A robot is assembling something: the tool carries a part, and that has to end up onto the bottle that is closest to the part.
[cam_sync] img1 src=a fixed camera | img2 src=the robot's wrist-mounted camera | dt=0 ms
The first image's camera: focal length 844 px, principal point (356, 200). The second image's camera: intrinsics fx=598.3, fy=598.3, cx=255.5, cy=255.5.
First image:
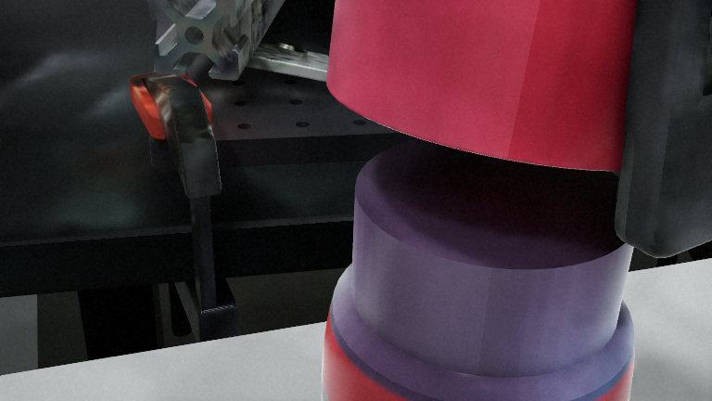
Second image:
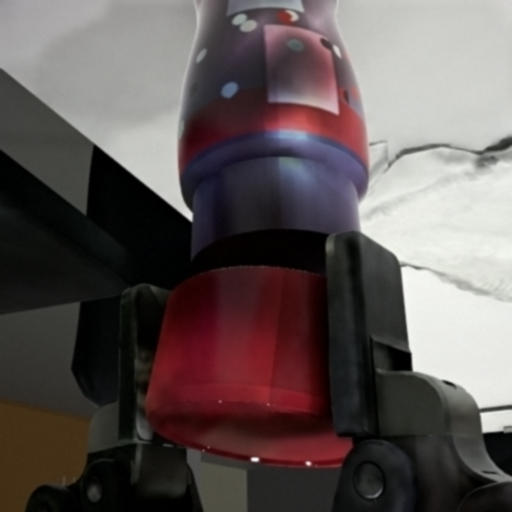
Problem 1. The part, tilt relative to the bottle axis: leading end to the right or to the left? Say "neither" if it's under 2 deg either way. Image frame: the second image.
Right

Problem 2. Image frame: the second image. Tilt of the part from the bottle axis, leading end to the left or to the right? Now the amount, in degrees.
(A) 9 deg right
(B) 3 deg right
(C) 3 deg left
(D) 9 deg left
A

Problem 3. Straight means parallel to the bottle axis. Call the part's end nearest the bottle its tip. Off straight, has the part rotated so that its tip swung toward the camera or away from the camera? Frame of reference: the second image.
Away from the camera

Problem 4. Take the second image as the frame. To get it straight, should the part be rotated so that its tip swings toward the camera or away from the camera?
Toward the camera
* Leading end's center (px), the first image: (505, 108)
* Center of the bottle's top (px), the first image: (495, 190)
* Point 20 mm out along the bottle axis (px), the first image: (512, 63)
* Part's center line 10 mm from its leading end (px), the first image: (519, 38)
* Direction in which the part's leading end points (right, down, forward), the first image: [-0.13, 0.92, 0.36]
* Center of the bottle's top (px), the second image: (277, 270)
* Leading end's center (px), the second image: (275, 321)
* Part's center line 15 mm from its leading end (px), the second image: (267, 383)
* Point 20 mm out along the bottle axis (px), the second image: (281, 350)
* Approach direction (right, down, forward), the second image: [-0.03, -0.90, 0.43]
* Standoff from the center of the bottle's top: 12.9 mm
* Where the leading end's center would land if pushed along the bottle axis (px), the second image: (273, 270)
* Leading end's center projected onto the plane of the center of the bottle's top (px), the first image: (495, 187)

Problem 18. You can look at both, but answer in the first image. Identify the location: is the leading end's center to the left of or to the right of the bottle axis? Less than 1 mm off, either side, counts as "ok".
ok
